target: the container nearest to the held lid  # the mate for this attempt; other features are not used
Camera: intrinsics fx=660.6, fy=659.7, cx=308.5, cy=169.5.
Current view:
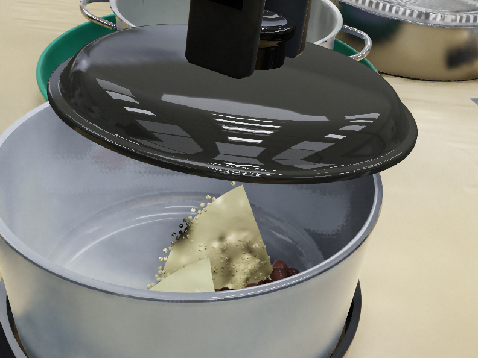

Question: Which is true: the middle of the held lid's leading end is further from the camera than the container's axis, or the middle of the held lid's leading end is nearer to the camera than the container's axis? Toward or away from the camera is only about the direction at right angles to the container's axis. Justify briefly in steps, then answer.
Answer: Bottom at [239, 99], container at [192, 161]
Gap along the axis ≈ 12.1 mm
Pushed straight on, it lands at [237, 129]
Its miss has a component of 34.1 px further from the camera
Scale that way ≈ 1.57 px/mm
Offset = 34.1 / 1.57 = 21.7 mm
Answer: further
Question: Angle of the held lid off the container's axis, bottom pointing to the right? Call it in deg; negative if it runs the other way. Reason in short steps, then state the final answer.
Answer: Bottom at [239, 99]
10 mm back along its center line: [243, 71]
If it were straight, that would be at [242, 72]
The difference has a component of 1.6 px to the right
At about 3.03 px/mm, that's 1.6 / 3.03 = 0.5 mm
Its tail end leans asin(0.5 / 10) = 3° that way, so its bottom points to the left
Answer: -3
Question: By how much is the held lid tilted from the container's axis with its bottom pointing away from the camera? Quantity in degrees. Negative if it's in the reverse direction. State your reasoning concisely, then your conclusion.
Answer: If it were straight, the held lid would be seen about 62° from end-on
It's seen about 70° from end-on
Its tail end leans 70 - 62 = 8° further from the camera, so its bottom points nearer to the camera
Answer: -8
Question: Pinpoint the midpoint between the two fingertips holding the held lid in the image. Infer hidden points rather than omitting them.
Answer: [246, 60]
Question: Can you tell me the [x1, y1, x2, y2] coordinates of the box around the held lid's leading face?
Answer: [48, 44, 415, 184]
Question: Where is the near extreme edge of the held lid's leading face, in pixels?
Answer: [243, 182]
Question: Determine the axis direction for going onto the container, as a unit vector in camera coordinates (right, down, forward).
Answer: [-0.12, 0.83, 0.54]
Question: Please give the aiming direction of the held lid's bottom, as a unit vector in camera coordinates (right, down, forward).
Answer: [-0.16, 0.89, 0.43]
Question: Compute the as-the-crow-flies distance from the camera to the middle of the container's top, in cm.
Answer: 21.4 cm
